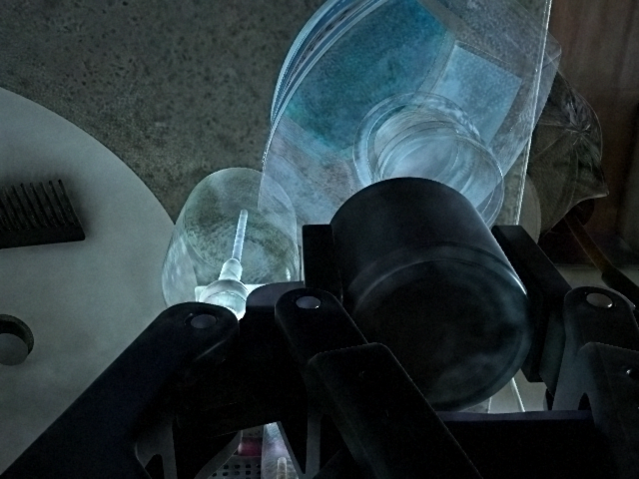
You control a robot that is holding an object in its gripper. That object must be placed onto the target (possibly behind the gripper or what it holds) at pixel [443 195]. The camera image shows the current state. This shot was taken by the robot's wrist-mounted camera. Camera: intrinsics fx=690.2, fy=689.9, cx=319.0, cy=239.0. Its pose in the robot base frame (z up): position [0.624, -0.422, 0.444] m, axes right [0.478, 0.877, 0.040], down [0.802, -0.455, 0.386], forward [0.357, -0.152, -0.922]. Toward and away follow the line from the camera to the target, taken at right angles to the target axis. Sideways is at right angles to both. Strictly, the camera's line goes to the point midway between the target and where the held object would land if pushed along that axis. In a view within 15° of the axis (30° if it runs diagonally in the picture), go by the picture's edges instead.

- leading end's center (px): [405, 253]
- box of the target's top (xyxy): [381, 135, 505, 252]
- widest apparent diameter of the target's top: 126 px
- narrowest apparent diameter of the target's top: 113 px
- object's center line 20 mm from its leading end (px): [418, 288]
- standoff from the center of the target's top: 18.8 mm
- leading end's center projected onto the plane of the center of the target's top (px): [394, 226]
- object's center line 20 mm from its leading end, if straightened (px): [418, 288]
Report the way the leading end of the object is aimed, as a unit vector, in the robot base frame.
[0.00, 0.00, -1.00]
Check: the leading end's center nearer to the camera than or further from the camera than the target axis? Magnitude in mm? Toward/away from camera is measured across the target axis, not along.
further, 1.8 mm
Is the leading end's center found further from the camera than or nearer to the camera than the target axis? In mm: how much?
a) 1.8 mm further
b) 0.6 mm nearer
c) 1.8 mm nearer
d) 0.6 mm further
a
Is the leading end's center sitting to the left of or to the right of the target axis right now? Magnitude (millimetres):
left, 15.9 mm
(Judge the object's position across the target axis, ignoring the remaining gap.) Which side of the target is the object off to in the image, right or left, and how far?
Left, 15.9 mm
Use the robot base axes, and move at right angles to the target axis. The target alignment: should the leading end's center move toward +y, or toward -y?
+y
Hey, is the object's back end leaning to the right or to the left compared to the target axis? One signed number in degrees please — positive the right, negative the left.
0
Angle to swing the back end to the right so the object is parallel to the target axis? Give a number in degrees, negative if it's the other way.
0
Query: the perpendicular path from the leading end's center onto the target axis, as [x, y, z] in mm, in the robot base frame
[-1.5, 15.9, 0.0]
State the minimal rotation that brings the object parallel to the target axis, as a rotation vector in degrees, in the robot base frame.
[0, 0, 0]
